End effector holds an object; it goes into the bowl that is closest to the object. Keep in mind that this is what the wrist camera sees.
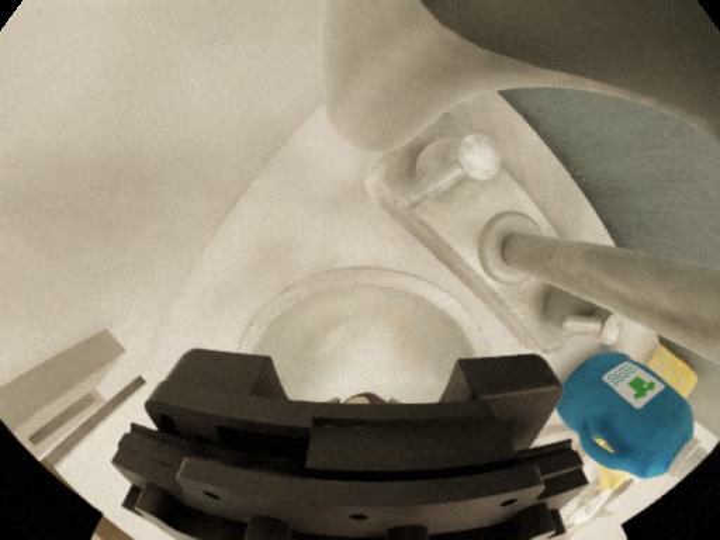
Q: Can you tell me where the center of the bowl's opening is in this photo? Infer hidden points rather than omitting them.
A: (363, 401)

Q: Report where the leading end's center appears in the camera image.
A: (366, 415)

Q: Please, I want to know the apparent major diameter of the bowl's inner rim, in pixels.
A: 230

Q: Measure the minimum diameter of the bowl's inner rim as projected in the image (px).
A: 188

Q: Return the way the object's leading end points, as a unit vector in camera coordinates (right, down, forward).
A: [0.02, -0.03, 1.00]

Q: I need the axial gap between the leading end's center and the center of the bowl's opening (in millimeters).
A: 4.8

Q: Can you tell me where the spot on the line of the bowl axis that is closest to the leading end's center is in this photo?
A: (363, 406)

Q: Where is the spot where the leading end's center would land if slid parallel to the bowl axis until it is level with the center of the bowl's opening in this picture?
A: (366, 410)

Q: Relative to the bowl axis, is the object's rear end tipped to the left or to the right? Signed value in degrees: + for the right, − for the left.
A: -1

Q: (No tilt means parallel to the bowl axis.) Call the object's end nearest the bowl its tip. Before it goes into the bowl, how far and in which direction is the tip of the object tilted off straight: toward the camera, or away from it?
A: 9° away from the camera

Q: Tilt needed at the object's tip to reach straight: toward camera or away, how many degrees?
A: Toward, 9°

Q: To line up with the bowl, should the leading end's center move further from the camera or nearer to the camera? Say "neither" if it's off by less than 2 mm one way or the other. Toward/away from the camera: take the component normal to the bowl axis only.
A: Nearer

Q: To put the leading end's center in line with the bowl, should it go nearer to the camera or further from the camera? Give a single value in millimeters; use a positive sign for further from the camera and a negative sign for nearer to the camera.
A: -6.8

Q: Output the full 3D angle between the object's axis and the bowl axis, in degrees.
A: 9
